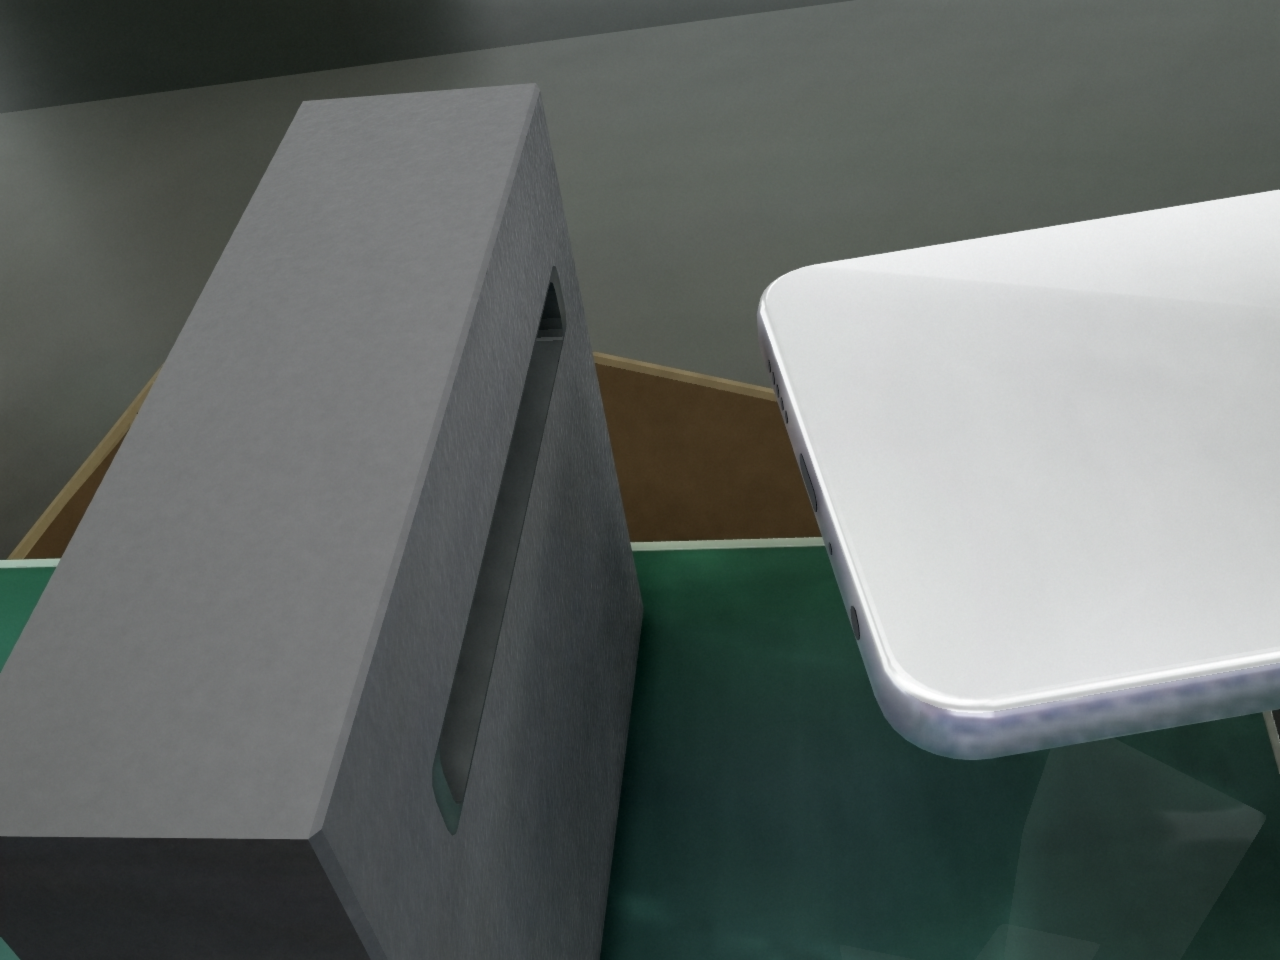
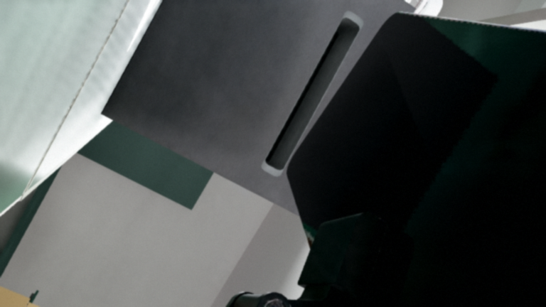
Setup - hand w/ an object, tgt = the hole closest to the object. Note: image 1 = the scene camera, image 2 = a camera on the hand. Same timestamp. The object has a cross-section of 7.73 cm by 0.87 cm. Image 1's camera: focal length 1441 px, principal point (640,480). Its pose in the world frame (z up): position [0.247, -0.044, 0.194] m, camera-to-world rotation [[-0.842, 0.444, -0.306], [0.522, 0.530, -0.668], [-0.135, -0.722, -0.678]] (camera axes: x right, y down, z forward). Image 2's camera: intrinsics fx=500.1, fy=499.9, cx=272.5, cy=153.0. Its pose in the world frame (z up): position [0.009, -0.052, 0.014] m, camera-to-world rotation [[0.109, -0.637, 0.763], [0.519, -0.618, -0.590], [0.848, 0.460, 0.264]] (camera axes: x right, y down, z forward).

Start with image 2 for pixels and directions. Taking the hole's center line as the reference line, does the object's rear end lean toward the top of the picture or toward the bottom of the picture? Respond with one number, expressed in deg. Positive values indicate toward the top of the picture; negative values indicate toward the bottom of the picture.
-11
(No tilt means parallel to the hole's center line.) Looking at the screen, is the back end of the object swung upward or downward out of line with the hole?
downward
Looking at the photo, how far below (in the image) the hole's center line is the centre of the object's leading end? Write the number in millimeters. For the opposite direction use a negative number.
0.6
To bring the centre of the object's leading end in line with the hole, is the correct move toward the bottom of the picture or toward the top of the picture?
Up
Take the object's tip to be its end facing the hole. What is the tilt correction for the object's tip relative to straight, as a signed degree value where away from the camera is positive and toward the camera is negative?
-8°
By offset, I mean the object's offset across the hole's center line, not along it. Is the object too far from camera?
Yes
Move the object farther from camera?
No
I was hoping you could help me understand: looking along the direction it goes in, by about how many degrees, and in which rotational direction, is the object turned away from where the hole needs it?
2° clockwise
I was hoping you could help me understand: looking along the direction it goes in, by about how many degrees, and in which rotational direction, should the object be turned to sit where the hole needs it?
2° counterclockwise
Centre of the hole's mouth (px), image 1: (512,505)
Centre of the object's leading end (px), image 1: (807,484)
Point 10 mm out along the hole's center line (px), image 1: (595,502)
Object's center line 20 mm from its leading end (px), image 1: (982,456)
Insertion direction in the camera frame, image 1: [-0.99, 0.03, 0.16]
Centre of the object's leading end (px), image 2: (343,97)
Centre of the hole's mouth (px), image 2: (312,94)
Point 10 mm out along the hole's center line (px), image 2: (319,94)
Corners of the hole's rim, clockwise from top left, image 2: (344,15), (361,26), (281,172), (263,162)
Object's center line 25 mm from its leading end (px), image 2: (358,111)
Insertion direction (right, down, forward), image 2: [-0.23, -0.13, 0.96]
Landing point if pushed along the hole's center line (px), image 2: (316,95)
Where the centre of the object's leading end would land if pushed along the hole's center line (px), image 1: (508,494)
